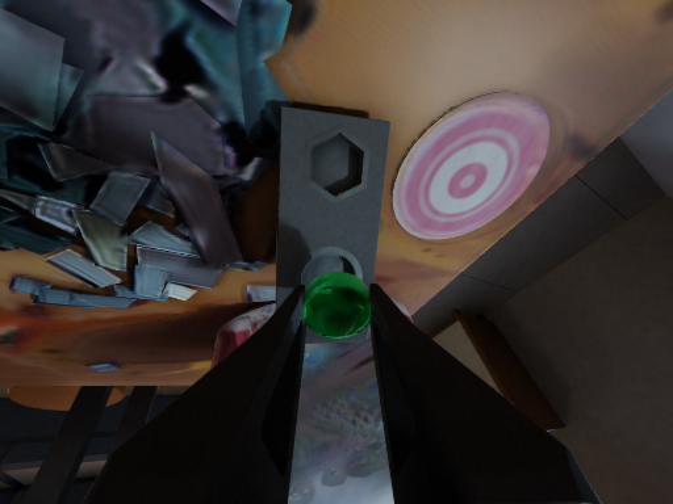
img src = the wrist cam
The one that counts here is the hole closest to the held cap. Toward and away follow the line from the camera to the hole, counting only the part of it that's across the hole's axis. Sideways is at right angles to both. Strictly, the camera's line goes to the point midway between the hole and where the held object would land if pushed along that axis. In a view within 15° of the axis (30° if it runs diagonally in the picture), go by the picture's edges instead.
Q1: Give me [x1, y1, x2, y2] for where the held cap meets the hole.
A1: [250, 220, 390, 360]
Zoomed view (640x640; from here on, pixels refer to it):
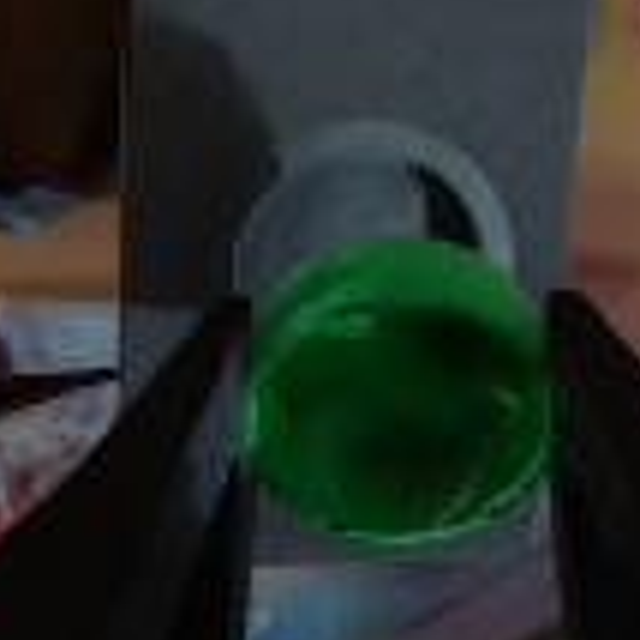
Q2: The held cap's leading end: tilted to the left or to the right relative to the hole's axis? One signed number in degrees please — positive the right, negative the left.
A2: 16
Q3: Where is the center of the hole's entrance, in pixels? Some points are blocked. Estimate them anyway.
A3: (360, 276)
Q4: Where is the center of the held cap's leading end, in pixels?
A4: (399, 352)
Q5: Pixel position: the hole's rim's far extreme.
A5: (411, 383)
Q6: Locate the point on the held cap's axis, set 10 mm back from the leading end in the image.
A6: (400, 422)
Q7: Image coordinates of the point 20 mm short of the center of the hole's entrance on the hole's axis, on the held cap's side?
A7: (390, 339)
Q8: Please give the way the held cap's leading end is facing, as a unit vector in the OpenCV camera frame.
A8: [-0.01, -0.49, 0.87]
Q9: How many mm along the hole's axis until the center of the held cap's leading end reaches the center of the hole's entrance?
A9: 23.1 mm
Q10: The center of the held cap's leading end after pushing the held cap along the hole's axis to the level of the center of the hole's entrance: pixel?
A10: (363, 278)
